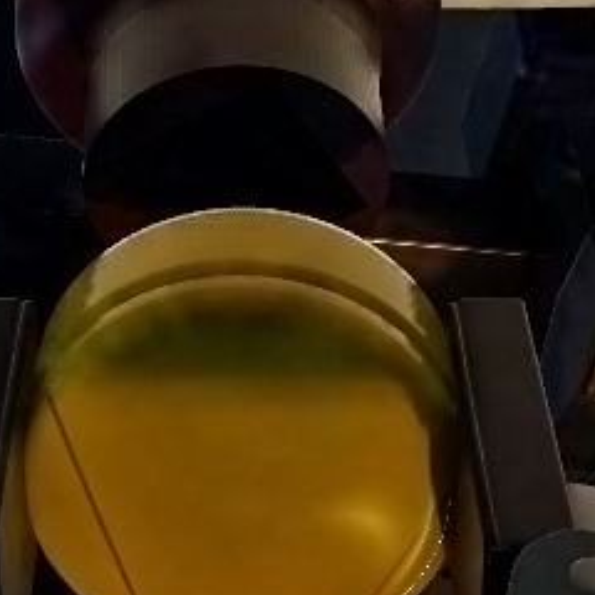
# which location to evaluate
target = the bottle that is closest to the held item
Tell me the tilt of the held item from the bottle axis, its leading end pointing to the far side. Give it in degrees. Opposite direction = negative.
16
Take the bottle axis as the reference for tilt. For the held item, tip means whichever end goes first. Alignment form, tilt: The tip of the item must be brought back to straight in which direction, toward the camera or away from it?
The tip must be brought back 16° toward the camera.
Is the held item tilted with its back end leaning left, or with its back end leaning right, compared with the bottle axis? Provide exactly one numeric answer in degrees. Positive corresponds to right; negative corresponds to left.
-2
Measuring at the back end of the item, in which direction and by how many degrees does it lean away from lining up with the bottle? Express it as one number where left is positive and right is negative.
+2°
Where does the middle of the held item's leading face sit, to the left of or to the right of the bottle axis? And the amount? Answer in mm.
Left, 0.3 mm
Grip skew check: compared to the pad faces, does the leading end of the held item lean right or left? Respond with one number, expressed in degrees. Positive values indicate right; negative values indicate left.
1
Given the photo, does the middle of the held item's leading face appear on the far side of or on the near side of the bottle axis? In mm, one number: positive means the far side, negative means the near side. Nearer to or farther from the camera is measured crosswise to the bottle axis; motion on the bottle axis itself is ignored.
-0.6
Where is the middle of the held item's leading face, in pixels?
x=243, y=394
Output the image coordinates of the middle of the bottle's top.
x=235, y=184
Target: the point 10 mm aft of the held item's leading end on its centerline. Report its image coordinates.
x=242, y=452
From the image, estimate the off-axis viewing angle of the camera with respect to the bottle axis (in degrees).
42 deg
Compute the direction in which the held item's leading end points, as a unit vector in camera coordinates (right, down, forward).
[0.10, -0.46, 0.88]
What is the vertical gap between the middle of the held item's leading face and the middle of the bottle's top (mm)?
30.7 mm
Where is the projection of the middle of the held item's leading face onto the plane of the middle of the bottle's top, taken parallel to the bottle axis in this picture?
x=232, y=180
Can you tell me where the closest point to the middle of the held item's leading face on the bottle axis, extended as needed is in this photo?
x=247, y=398
